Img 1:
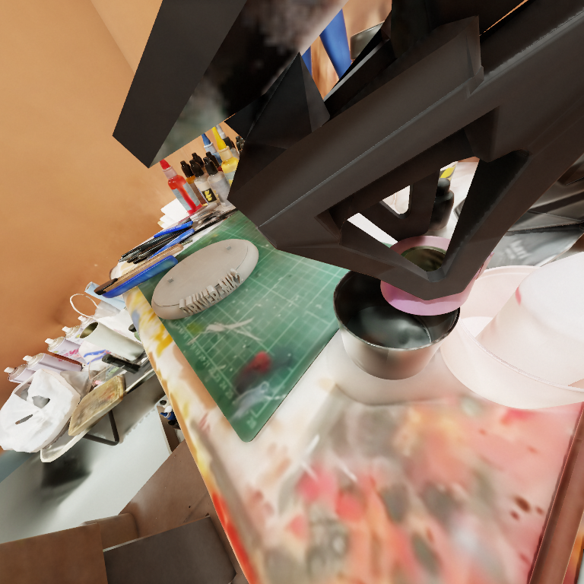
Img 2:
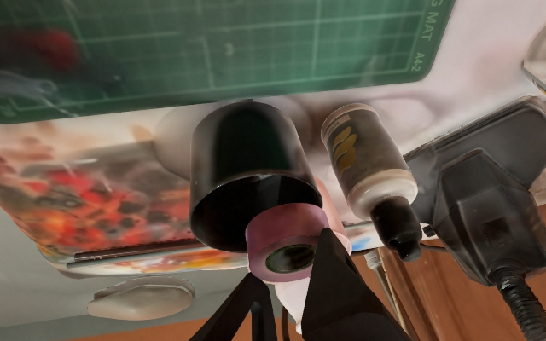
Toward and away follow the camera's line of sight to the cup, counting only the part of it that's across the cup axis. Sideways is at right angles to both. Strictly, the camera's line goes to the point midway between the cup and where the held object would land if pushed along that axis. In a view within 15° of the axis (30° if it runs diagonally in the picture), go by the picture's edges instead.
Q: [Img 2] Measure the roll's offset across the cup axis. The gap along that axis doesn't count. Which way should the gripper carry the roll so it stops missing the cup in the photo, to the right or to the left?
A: It should carry it to the left.
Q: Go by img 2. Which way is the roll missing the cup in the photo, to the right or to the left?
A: It's missing it to the right.
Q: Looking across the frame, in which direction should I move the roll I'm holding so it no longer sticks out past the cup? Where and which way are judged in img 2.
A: To the left.
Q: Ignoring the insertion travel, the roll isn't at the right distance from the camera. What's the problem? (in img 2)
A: It's too far from the camera.
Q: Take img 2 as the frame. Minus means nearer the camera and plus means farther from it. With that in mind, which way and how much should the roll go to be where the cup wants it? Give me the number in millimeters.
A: -11.8 mm
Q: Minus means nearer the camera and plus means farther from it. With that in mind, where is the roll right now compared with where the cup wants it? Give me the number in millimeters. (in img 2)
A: +11.8 mm
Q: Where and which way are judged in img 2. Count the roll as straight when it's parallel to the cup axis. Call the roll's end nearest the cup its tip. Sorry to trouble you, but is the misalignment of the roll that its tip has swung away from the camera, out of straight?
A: Yes
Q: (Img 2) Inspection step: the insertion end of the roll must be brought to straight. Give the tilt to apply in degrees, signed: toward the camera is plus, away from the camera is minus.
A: 2°
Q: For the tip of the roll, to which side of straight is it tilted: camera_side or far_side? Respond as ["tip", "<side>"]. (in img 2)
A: ["tip", "far_side"]
